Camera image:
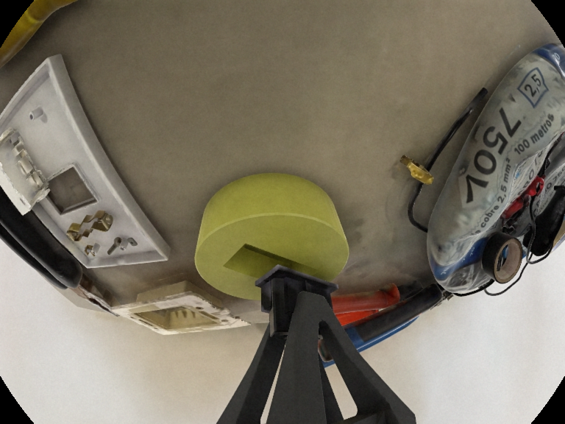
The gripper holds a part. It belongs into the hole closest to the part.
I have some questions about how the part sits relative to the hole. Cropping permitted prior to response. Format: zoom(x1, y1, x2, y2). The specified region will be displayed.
zoom(210, 180, 410, 380)
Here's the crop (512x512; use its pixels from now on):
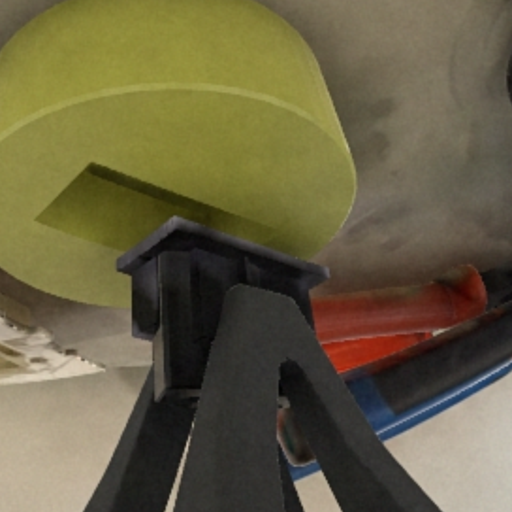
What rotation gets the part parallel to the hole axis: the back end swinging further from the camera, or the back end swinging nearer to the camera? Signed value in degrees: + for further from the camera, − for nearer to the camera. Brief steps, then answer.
If it were straight, the part would be seen about 63° from end-on
It's seen about 62° from end-on
Its back end leans 63 - 62 = 1° nearer to the camera, so its leading end points further from the camera
=> 1
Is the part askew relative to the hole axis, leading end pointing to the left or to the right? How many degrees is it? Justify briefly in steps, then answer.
Leading end at [227, 265]
10 mm back along its center line: [233, 312]
If it were straight, that would be at [234, 312]
The difference has a component of 0.6 px to the left
At about 5.4 px/mm, that's 0.6 / 5.4 = 0.1 mm
Its back end leans asin(0.1 / 10) = 1° that way, so its leading end points to the right
=> 1° right
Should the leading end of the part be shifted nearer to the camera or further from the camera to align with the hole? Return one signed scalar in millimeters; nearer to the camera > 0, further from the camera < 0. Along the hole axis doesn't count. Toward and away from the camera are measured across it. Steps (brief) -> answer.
Leading end at [227, 265], hole at [161, 229]
Gap along the axis ≈ 4.8 mm
Pushed straight in, it lands at [224, 245]
Its miss has a component of 22.8 px further from the camera
Scale that way ≈ 2.62 px/mm
Offset = 22.8 / 2.62 = 8.7 mm
=> 8.7
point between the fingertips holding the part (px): [229, 308]
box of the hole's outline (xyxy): [31, 160, 282, 277]
